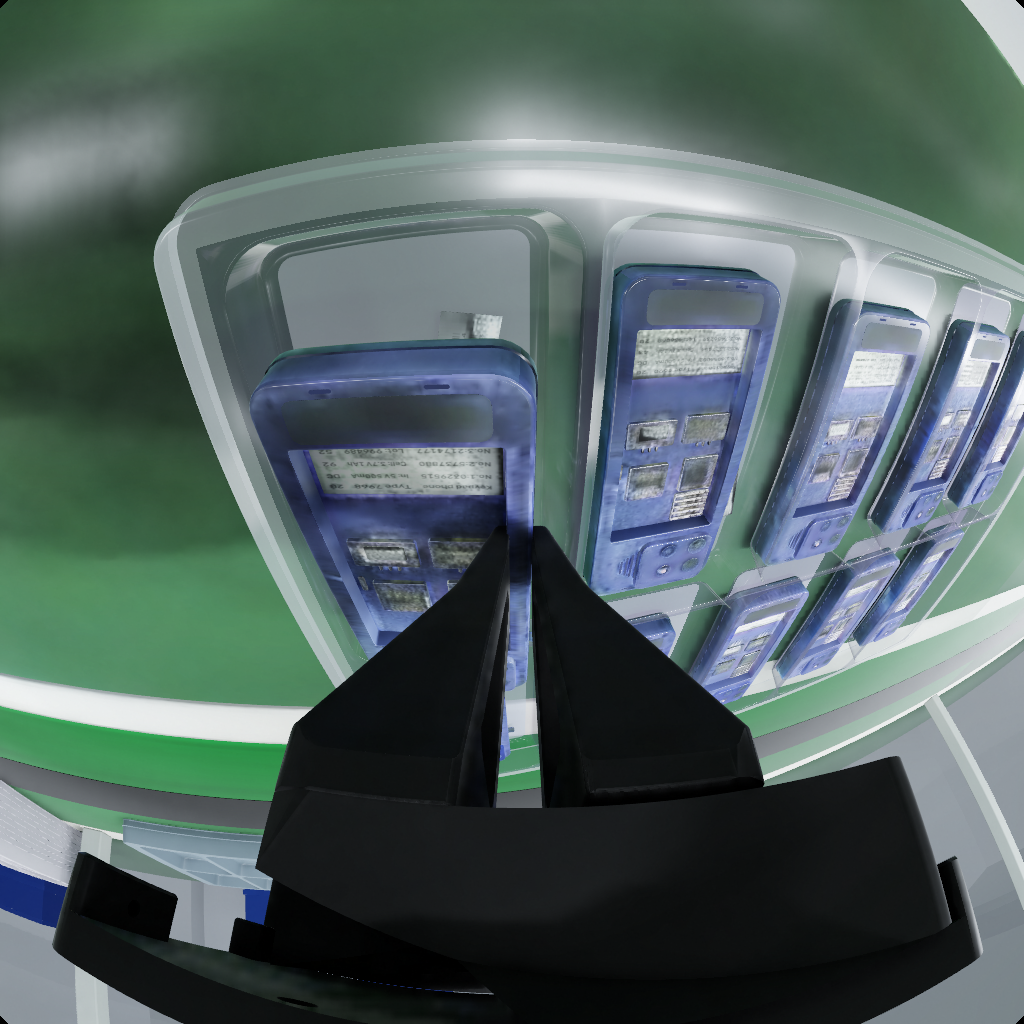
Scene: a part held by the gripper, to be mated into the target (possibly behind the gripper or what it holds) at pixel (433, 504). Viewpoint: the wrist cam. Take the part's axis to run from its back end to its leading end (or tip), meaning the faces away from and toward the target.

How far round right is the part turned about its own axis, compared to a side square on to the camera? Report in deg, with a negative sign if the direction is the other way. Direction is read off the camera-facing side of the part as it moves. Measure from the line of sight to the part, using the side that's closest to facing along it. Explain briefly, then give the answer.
Across its leading end, its midline runs from [339, 549] to [541, 553]
Square to the camera, that would run from [335, 535] to [537, 566]
So it's rolled about 12° left
=> -12
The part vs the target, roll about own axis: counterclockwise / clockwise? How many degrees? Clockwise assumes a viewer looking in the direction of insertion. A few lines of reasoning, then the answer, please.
Across its leading end, its midline runs from [339, 549] to [541, 553]
Matched to the target, that would run from [339, 549] to [541, 553]
So it's rolled about 0°
=> 0°
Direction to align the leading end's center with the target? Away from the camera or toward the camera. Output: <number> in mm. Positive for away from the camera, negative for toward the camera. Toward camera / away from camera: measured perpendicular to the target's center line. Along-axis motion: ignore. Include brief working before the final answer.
Leading end at [436, 551], target at [433, 504]
Gap along the axis ≈ 13.8 mm
Pushed straight in, it lands at [432, 518]
Its miss has a component of 14.1 px away from the camera
Scale that way ≈ 2.6 px/mm
Offset = 14.1 / 2.6 = 5.4 mm
=> -5.4
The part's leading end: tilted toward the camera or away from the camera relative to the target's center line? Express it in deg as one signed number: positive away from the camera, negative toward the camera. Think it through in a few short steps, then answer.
If it were straight, the part would be seen about 46° from end-on
It's seen about 53° from end-on
Its back end leans 53 - 46 = 7° away from the camera, so its leading end points toward the camera
=> -7
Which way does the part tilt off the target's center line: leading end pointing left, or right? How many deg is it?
12° right
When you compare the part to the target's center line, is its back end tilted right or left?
Left
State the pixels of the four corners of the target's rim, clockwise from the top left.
[210, 253], [589, 206], [558, 635], [358, 666]
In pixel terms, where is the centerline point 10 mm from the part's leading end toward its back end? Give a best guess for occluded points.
[432, 581]
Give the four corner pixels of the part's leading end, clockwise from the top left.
[264, 349], [551, 335], [534, 656], [386, 651]
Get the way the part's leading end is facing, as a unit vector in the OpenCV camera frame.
[0.02, -0.74, 0.68]
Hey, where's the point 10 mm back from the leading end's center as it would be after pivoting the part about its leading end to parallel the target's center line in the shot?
[440, 578]
